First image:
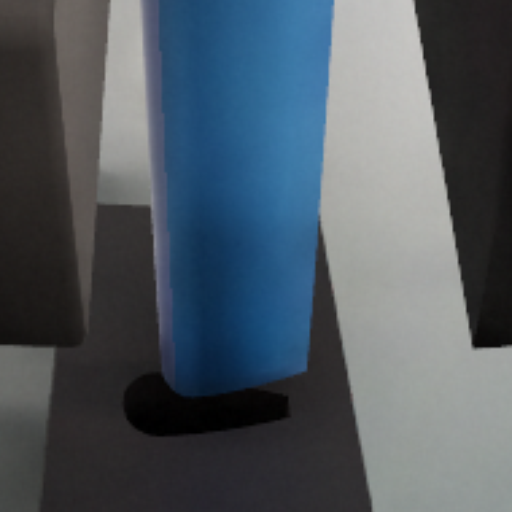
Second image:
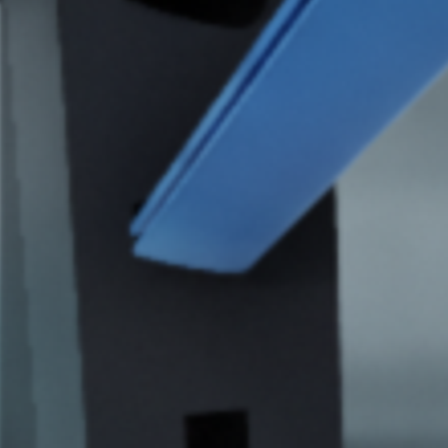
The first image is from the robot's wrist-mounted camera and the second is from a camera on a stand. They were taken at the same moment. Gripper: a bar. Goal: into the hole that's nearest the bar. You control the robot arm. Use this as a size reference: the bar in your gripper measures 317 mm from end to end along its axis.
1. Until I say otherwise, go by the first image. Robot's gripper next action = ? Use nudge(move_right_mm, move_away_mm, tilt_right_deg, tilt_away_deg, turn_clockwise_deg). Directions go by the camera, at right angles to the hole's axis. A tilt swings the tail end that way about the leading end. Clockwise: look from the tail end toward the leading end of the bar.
nudge(-2.2, -1.7, 2, 22, 0)
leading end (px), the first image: (233, 361)
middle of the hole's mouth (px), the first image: (206, 405)
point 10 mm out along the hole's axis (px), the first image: (212, 321)
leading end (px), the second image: (195, 237)
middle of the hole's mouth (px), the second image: (207, 218)
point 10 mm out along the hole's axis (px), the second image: (232, 223)
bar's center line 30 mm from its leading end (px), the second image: (295, 116)
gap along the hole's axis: 0.42 cm
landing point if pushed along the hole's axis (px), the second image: (185, 235)
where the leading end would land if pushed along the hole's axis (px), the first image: (230, 395)
